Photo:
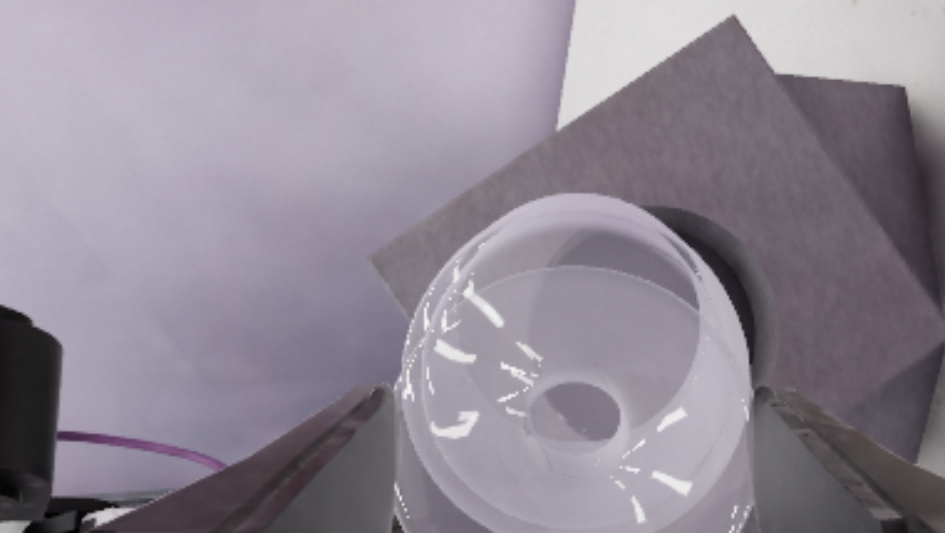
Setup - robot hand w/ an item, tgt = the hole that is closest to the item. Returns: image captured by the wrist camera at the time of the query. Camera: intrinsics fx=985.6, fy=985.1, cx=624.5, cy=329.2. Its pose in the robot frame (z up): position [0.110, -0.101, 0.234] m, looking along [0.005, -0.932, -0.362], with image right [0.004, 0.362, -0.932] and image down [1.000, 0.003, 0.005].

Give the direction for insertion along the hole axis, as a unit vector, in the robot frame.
[0.05, -0.96, -0.29]
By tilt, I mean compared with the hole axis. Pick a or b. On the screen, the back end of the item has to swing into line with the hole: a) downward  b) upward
b
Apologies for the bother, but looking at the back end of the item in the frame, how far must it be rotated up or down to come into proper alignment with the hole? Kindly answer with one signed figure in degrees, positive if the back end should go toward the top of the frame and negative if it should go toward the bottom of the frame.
+13°
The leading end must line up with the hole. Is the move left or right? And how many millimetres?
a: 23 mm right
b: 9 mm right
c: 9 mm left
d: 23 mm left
a
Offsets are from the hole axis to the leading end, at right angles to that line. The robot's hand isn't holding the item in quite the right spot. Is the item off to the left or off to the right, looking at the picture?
It's off to the left.
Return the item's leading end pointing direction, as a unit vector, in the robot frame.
[-0.18, -0.93, -0.32]
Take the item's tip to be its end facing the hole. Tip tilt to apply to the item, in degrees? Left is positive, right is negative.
+2°
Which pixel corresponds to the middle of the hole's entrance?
(654, 332)
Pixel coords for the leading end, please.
(579, 324)
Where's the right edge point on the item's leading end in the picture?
(709, 325)
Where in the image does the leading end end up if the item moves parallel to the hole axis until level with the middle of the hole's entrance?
(576, 329)
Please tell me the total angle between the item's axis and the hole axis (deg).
13°
